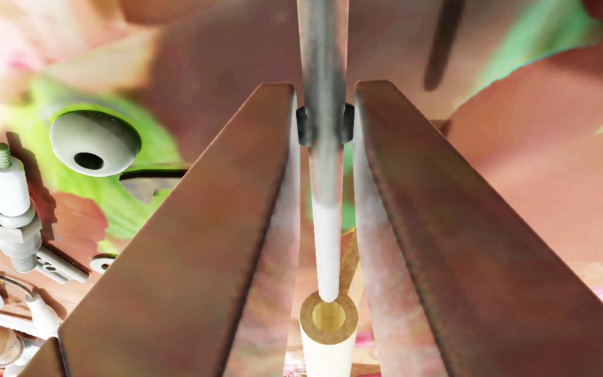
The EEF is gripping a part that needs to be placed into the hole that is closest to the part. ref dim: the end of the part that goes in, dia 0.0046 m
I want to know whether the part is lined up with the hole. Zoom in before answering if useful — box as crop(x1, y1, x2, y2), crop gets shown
crop(260, 220, 400, 360)
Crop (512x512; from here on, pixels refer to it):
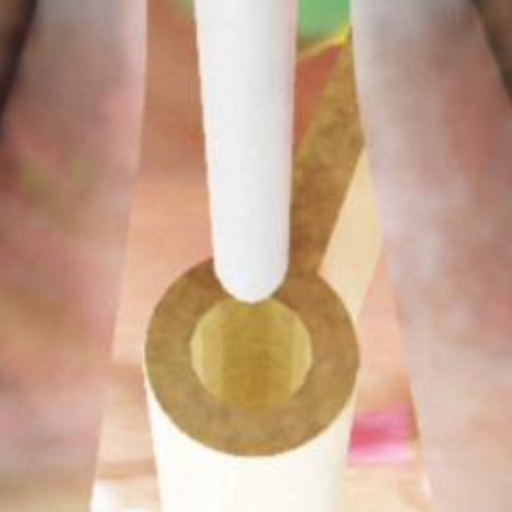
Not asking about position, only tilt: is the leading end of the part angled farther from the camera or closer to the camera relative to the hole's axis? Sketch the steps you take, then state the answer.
Leading end at (251, 282)
30 mm back along its center line: (247, 100)
If it were straight, that would be at (252, 58)
The difference has a component of 40.8 px closer to the camera
At about 17.76 px/mm, that's 40.8 / 17.76 = 2.3 mm
Its back end leans asin(2.3 / 30) = 4° that way, so its leading end points farther from the camera
Answer: farther
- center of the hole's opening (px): (251, 350)
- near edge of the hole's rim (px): (250, 410)
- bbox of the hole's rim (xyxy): [191, 294, 311, 408]
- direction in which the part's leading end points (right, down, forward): [0.05, 0.49, 0.87]
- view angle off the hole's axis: 20°
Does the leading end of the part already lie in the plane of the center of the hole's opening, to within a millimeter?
no
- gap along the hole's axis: 12.6 mm
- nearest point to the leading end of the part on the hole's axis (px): (251, 282)
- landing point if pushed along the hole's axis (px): (250, 349)
